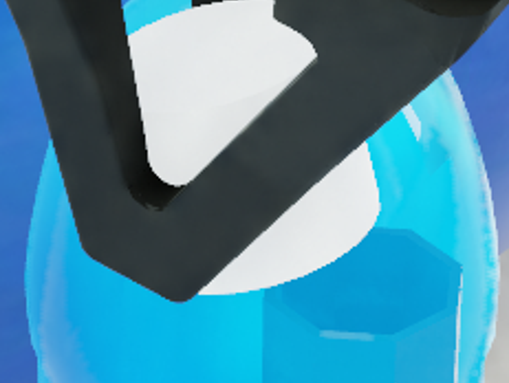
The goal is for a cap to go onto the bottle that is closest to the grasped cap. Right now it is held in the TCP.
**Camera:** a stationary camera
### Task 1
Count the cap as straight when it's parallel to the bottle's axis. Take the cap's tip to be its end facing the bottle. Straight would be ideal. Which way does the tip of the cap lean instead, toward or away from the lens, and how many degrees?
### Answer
Toward the lens, 6°

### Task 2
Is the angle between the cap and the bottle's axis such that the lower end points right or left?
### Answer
Right

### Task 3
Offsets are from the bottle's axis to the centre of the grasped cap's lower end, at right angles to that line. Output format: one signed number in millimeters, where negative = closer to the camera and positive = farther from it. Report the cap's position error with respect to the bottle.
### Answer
1.6

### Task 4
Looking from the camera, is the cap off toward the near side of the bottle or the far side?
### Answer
Far side
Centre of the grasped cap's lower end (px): (256, 227)
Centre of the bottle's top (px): (363, 281)
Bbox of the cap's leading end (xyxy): [133, 163, 379, 294]
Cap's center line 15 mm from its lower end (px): (228, 120)
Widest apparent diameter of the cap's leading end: 254 px
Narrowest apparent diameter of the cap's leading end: 118 px
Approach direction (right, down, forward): [-0.05, 0.83, 0.55]
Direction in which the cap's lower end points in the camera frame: [0.19, 0.87, 0.46]
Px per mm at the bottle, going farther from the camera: 4.8
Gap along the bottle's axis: 6.7 mm
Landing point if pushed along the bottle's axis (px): (256, 272)
